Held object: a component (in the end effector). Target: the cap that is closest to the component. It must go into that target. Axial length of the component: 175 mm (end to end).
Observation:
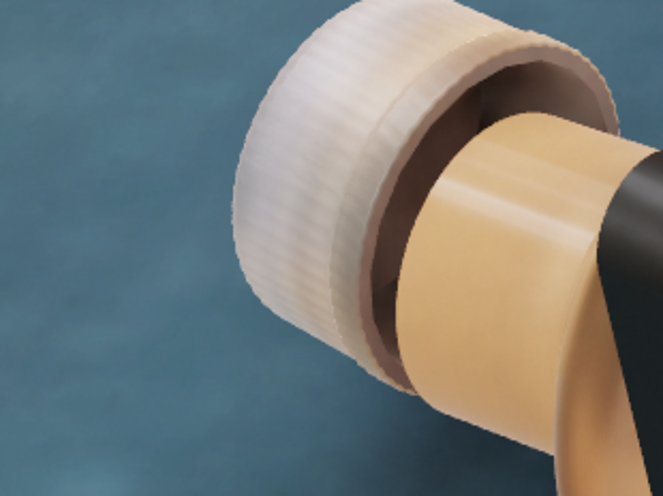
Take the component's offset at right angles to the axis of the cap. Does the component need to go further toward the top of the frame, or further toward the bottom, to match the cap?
Further toward the top

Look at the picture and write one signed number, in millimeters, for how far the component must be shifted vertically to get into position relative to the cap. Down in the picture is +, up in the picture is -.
-3.7 mm

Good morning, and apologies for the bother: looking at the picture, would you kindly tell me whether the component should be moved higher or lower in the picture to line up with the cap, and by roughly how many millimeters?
Higher, by 3.7 mm

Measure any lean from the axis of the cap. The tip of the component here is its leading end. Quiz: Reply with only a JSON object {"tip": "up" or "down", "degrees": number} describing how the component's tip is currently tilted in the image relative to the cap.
{"tip": "down", "degrees": 6}
